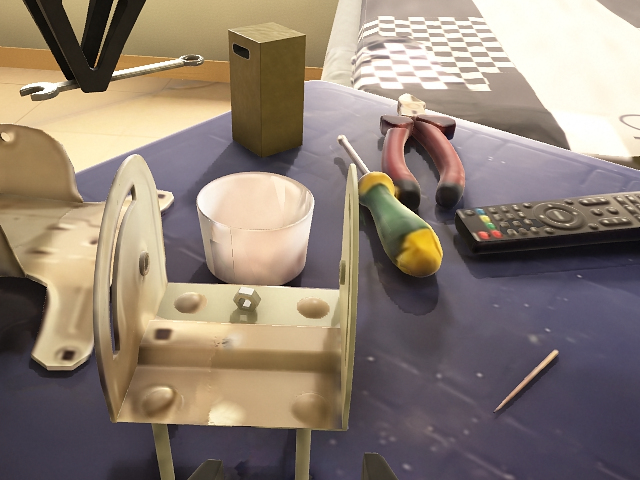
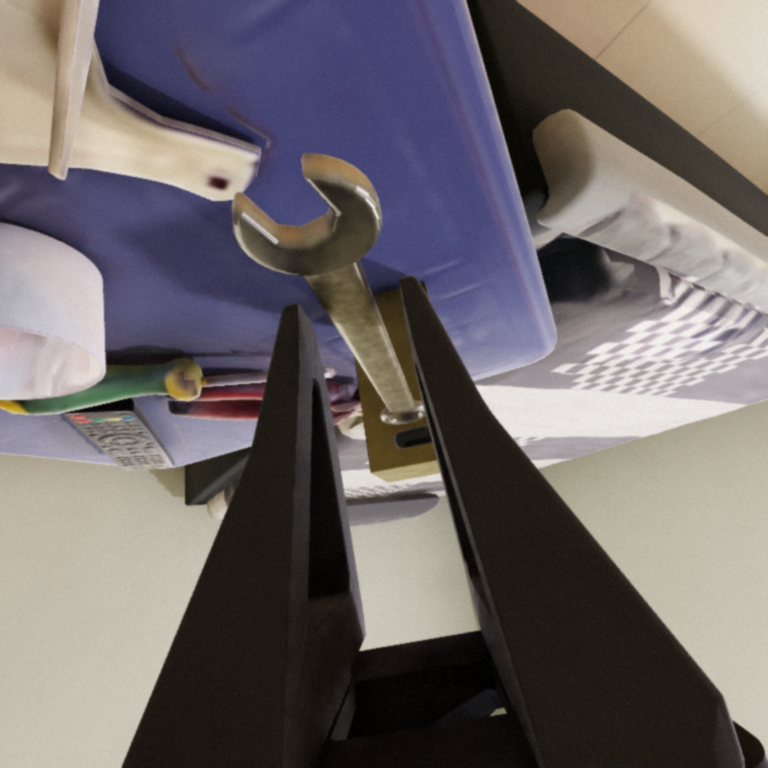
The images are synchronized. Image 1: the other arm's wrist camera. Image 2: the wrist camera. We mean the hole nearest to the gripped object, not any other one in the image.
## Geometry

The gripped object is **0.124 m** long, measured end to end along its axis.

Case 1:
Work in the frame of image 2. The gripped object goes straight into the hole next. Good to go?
Yes. It's lined up and straight, so push it straight in.
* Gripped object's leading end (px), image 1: (202, 58)
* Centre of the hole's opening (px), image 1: (241, 51)
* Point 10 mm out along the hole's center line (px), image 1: (229, 53)
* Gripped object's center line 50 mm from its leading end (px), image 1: (136, 71)
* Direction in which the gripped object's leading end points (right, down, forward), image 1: [0.78, -0.34, 0.52]
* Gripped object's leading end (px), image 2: (408, 419)
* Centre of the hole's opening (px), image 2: (419, 436)
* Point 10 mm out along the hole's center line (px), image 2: (416, 431)
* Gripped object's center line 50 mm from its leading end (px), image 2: (384, 372)
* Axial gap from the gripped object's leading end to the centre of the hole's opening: 32.3 mm
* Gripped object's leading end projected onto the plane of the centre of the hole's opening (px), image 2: (419, 436)
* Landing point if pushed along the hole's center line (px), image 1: (241, 51)
